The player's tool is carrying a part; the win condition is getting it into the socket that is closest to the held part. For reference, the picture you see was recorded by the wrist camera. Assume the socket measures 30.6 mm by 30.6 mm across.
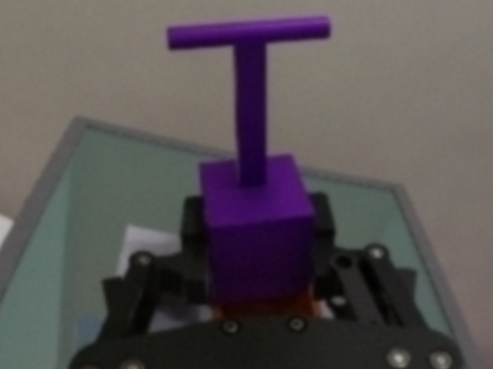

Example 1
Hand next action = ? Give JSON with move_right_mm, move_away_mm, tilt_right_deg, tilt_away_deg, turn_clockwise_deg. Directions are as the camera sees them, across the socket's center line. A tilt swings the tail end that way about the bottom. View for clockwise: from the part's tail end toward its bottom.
{"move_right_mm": 7.6, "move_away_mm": -5.5, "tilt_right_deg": 13, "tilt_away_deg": 9, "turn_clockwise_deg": 8}

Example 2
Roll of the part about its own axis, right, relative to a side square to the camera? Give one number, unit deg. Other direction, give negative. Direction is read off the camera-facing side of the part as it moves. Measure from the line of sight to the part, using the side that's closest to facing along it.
9

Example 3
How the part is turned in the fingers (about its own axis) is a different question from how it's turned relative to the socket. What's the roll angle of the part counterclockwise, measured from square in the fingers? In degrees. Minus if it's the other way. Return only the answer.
7
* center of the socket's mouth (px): (267, 297)
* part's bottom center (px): (254, 265)
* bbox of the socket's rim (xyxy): [221, 260, 317, 336]
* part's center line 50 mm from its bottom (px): (252, 142)
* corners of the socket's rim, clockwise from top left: (222, 260), (306, 273), (317, 336), (221, 324)
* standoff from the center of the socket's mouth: 7 mm
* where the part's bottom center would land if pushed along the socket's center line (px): (249, 279)
